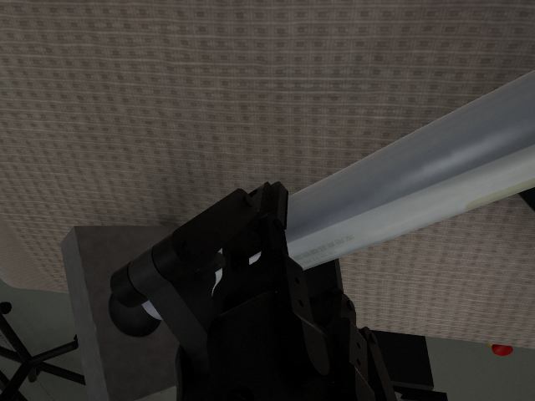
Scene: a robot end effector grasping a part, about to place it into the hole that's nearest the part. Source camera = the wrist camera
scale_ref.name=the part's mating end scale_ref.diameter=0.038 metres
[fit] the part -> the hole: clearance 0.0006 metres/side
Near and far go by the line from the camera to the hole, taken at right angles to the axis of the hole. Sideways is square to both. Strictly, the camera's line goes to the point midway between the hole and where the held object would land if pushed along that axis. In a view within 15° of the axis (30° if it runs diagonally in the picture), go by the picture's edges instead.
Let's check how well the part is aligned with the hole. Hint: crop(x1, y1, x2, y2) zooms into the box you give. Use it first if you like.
crop(80, 220, 230, 370)
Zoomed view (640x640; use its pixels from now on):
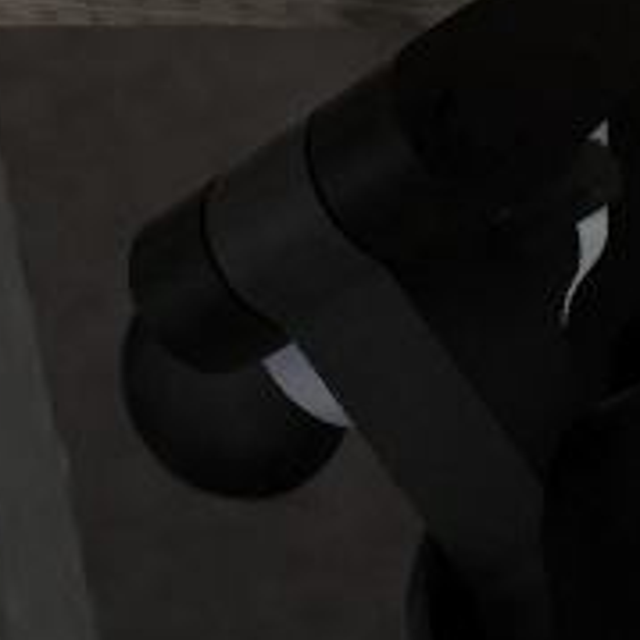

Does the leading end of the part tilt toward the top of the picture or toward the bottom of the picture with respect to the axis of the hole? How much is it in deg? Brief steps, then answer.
Leading end at [348, 306]
10 mm back along its center line: [387, 289]
If it were straight, that would be at [381, 280]
The difference has a component of 11.0 px toward the bottom of the picture
At about 6.49 px/mm, that's 11.0 / 6.49 = 1.7 mm
Its rear end leans asin(1.7 / 10) = 10° that way, so its leading end points toward the top of the picture
Answer: Up, 10°

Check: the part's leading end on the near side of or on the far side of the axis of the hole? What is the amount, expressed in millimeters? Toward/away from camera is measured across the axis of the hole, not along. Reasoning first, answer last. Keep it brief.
Leading end at [348, 306], hole at [242, 375]
Gap along the axis ≈ 17.8 mm
Pushed straight in, it lands at [292, 349]
Its miss has a component of 55.1 px to the far side
Scale that way ≈ 5.58 px/mm
Offset = 55.1 / 5.58 = 9.9 mm
Answer: Far side, 9.9 mm

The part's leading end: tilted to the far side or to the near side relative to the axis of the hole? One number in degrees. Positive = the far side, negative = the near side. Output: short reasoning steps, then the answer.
If it were straight, the part would be seen about 37° from end-on
It's seen about 38° from end-on
Its rear end leans 38 - 37 = 1° to the far side, so its leading end points to the near side
Answer: -1

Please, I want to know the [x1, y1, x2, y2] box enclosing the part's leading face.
[241, 190, 443, 429]

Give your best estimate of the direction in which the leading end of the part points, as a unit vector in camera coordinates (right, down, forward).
[-0.75, 0.39, 0.54]
